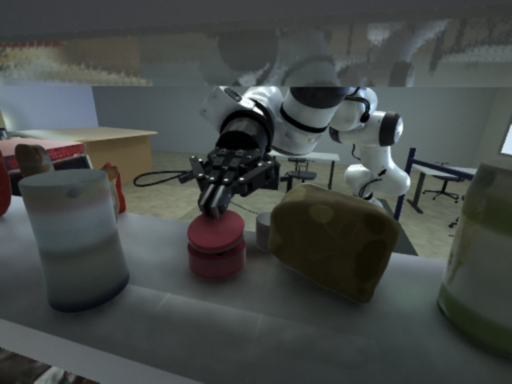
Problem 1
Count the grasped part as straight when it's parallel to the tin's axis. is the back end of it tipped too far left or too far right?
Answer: left
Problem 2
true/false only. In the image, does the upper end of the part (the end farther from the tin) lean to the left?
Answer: true
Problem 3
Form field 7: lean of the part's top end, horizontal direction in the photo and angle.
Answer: Left, 7°
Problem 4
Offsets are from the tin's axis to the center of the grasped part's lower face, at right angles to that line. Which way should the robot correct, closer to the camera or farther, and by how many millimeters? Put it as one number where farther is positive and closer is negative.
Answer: -6.5 mm
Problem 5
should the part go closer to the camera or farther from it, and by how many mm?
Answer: closer to the camera, 6.5 mm
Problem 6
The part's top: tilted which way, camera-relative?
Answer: Toward the camera.
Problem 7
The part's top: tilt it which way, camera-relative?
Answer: Away from the camera.
